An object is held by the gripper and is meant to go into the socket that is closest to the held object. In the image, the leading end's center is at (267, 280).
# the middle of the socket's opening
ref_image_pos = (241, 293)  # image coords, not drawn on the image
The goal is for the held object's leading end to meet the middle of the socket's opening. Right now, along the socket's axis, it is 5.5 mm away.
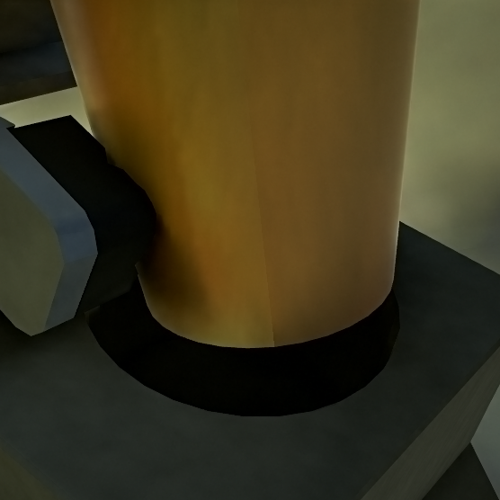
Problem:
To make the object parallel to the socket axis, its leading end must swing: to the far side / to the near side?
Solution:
Far side
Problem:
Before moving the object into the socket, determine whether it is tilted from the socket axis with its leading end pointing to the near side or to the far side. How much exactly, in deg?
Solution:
11° to the near side
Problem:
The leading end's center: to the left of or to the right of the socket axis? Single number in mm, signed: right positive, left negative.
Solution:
3.3
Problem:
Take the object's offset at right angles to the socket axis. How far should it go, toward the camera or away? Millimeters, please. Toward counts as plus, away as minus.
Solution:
-2.6 mm
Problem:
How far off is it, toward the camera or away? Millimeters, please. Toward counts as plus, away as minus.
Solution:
+2.6 mm
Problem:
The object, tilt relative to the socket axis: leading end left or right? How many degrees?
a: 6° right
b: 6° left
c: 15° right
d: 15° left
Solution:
c
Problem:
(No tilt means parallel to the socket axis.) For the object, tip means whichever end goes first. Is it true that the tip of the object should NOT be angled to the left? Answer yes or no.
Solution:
no
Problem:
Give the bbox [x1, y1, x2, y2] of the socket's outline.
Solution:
[82, 198, 398, 416]
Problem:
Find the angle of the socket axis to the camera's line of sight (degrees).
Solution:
48
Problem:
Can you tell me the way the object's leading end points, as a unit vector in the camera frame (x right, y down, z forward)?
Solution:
[0.14, 0.84, 0.52]
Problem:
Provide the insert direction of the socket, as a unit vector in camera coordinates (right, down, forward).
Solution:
[-0.08, 0.70, 0.71]
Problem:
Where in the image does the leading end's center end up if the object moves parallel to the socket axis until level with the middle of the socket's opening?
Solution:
(261, 309)
